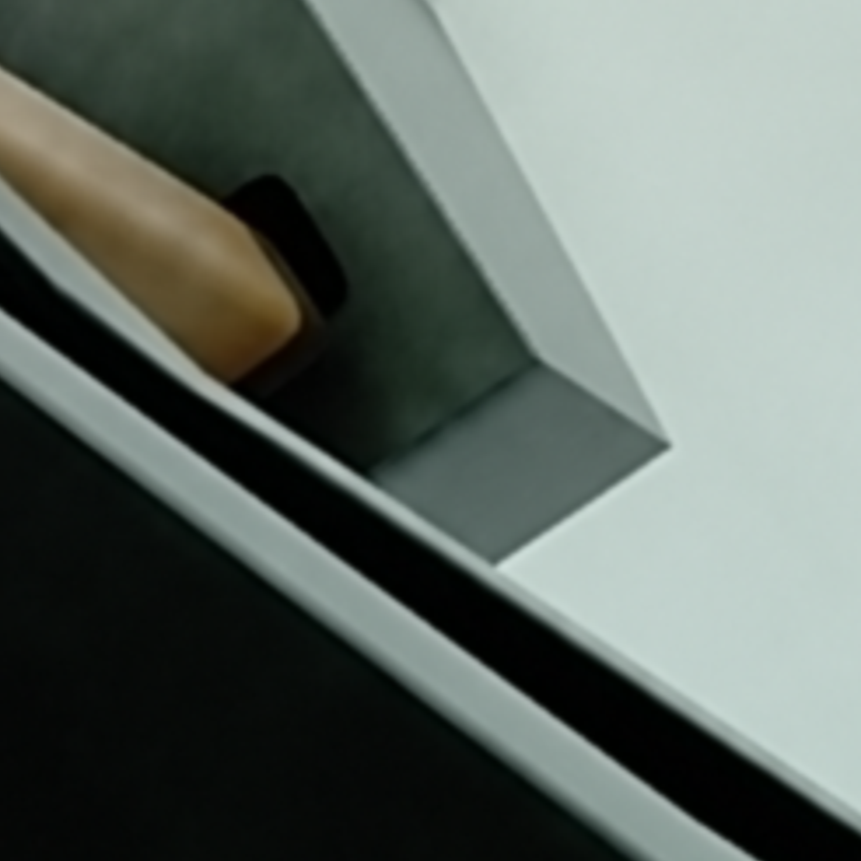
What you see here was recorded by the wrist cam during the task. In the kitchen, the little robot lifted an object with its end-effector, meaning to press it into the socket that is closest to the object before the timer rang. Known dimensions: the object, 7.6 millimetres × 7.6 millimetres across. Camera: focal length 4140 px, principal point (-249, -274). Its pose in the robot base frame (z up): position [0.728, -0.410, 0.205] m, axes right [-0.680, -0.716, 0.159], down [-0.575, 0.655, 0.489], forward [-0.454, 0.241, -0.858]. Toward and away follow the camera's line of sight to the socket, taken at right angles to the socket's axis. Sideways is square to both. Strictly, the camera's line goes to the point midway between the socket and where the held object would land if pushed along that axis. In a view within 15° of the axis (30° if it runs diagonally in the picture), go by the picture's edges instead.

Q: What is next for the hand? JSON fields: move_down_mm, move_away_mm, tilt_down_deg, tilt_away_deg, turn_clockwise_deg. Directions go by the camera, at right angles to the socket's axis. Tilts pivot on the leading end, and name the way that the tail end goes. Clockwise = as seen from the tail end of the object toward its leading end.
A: {"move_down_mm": -2.5, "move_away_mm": 2.6, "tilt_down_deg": 0, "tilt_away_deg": 1, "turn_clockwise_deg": 2}
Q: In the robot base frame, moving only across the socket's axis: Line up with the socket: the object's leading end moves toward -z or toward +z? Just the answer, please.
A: -z
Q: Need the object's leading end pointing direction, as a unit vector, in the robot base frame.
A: [-0.85, 0.10, -0.51]
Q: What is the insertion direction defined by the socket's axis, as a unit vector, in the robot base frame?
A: [-0.87, 0.09, -0.49]
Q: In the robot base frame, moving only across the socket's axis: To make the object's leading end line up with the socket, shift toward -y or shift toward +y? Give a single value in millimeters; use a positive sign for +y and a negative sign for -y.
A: -1.3
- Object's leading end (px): (243, 329)
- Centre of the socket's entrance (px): (250, 274)
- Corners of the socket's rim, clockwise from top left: (145, 254), (276, 162), (358, 294), (225, 387)
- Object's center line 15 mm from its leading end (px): (136, 269)
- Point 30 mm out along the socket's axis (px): (16, 133)
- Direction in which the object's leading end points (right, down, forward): [0.43, 0.31, 0.85]
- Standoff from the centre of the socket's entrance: 3.5 mm
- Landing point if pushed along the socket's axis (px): (267, 342)
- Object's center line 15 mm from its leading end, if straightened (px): (130, 265)
